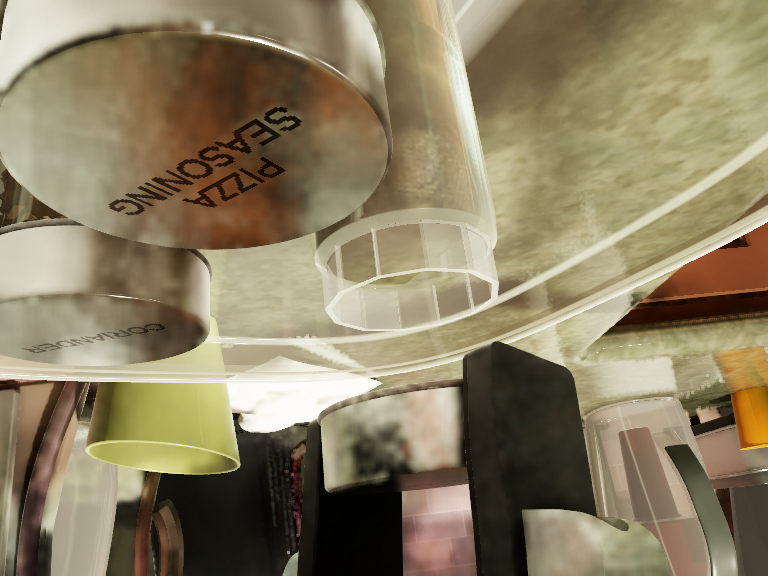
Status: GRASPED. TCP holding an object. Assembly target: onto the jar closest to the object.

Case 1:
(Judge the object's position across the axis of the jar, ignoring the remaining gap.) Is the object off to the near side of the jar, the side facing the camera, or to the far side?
near
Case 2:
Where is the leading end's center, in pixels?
(430, 406)
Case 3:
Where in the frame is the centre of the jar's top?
(412, 303)
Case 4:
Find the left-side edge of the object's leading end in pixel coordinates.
(319, 420)
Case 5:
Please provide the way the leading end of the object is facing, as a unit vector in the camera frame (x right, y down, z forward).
[-0.10, -0.92, 0.38]
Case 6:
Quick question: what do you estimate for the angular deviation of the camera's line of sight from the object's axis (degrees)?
79
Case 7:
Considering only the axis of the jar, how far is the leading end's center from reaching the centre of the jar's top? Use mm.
23 mm
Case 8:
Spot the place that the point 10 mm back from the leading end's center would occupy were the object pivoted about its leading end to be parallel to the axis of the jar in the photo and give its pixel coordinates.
(437, 458)
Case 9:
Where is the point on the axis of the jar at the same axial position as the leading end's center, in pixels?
(427, 408)
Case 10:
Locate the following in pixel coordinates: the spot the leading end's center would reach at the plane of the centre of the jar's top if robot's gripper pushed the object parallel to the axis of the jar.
(414, 300)
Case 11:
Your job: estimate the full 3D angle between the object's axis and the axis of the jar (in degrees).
1
